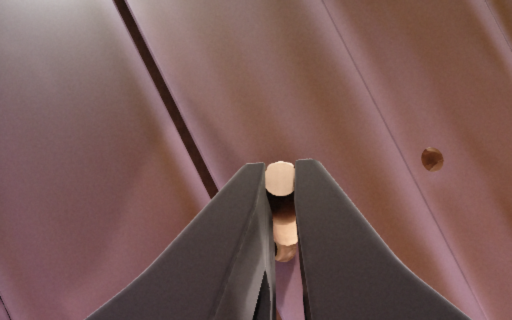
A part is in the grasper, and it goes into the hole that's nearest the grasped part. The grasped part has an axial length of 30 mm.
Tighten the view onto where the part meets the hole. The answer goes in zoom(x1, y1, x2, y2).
zoom(250, 120, 450, 320)
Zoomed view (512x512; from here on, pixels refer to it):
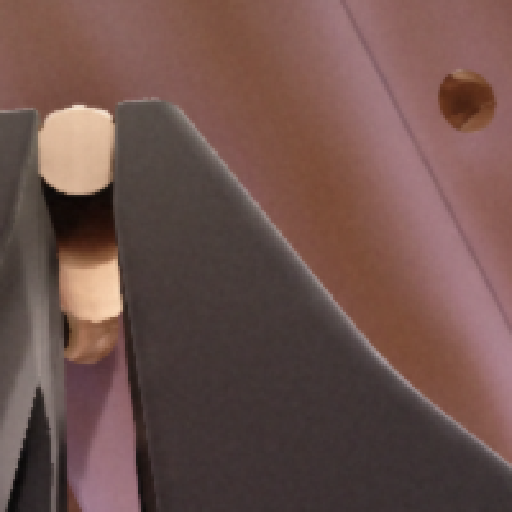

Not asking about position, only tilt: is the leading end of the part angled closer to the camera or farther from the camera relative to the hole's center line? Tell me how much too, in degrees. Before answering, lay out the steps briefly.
Leading end at (95, 285)
30 mm back along its center line: (79, 151)
If it were straight, that would be at (277, 251)
The difference has a component of 164.6 px closer to the camera
At about 18.04 px/mm, that's 164.6 / 18.04 = 9.1 mm
Its tail end leans asin(9.1 / 30) = 18° that way, so its leading end points farther from the camera
Answer: farther, 18 deg

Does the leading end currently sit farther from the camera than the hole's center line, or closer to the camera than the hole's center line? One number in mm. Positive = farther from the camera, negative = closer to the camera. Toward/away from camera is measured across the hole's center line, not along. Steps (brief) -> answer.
Leading end at (95, 285), hole at (84, 327)
Gap along the axis ≈ 5.2 mm
Pushed straight in, it lands at (73, 289)
Its miss has a component of 5.7 px closer to the camera
Scale that way ≈ 12.66 px/mm
Offset = 5.7 / 12.66 = 0.5 mm
Answer: -0.5

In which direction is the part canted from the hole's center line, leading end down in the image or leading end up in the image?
down

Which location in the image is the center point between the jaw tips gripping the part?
(87, 195)
